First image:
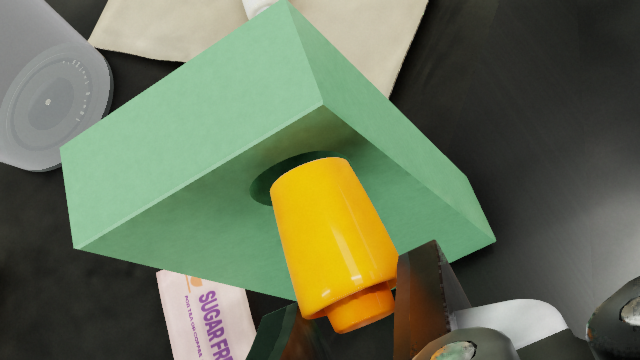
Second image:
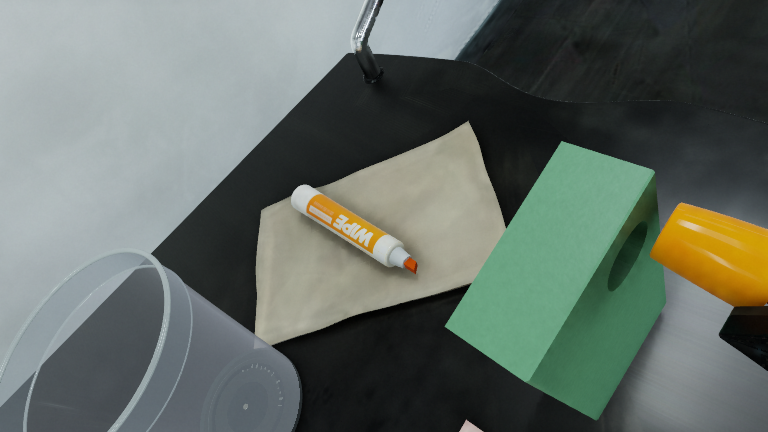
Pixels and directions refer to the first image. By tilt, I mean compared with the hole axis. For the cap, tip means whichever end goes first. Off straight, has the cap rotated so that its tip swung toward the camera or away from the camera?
Toward the camera
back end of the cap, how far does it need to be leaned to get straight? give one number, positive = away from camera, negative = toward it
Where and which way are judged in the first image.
-7.8°
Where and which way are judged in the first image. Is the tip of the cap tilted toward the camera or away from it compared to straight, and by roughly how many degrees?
Toward the camera, 7.8°
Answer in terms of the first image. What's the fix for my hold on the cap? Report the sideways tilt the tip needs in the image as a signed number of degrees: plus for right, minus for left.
2.6°
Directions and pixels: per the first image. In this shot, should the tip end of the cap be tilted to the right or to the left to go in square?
It should be tilted to the right.
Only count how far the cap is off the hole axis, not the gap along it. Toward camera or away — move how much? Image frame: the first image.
13.3 mm away from the camera.
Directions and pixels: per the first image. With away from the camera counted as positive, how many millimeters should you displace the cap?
13.3 mm
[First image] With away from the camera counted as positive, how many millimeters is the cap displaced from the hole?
-13.3 mm
